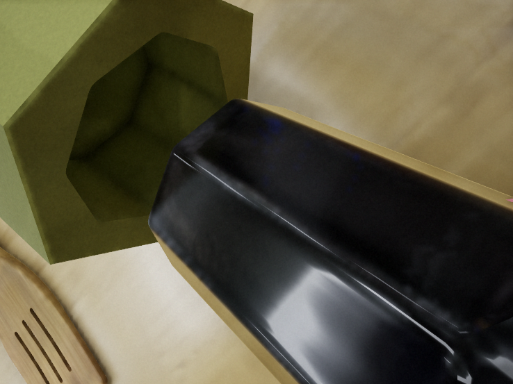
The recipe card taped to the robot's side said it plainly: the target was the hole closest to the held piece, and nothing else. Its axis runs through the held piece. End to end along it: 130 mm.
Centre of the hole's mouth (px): [157, 134]
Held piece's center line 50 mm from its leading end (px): [372, 285]
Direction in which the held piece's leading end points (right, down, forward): [-0.69, -0.47, 0.55]
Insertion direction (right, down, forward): [-0.75, -0.49, 0.44]
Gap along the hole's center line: 25.0 mm
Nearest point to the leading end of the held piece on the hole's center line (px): [219, 174]
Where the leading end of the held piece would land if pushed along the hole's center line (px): [164, 145]
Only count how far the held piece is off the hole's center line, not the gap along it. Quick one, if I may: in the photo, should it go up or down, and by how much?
Up, 1.5 mm
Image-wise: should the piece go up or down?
Up
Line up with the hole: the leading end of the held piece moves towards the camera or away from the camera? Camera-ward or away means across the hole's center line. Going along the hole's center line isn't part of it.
Towards
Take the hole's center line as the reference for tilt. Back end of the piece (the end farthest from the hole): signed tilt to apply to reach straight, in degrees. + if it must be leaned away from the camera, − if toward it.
7°
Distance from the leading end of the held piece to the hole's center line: 5.8 mm
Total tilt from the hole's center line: 7 degrees
